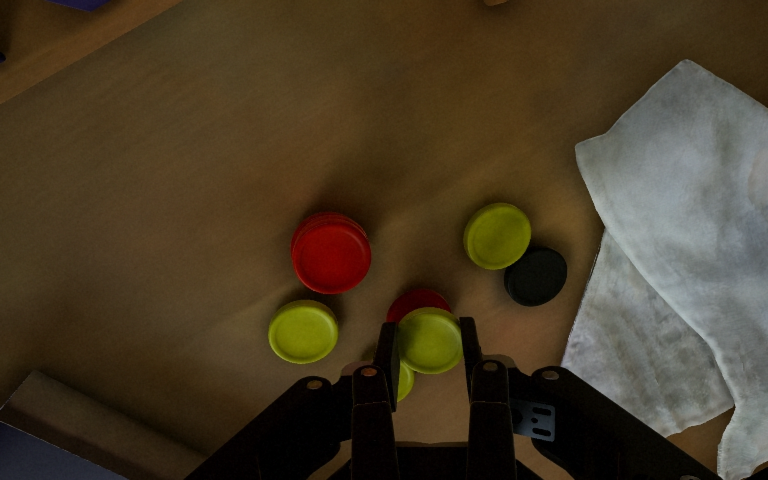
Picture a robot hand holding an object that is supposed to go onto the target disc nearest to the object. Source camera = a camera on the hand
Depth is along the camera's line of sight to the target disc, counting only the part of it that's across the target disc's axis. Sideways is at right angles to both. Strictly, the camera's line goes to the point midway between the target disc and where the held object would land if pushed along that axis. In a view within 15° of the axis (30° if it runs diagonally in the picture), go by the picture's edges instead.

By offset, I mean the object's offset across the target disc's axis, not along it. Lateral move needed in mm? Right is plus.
-0.8 mm
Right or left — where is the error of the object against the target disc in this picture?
Right
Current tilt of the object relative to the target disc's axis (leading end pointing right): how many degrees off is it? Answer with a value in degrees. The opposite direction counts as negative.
13
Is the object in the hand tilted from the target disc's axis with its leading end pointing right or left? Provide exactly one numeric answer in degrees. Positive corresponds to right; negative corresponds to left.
13
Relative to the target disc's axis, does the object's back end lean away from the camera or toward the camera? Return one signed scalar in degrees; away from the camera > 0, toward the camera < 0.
-10
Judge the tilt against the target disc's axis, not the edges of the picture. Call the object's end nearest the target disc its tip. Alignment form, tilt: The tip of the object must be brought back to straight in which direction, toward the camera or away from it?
The tip must be brought back 10° toward the camera.
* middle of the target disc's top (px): (420,323)
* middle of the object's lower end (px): (429,337)
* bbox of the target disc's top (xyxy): [388, 293, 452, 351]
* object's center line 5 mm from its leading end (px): (430,343)
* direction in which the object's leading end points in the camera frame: [0.08, -0.32, 0.94]
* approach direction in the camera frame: [-0.19, -0.36, 0.91]
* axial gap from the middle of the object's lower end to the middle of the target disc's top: 12.2 mm
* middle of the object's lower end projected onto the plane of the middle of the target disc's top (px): (422,323)
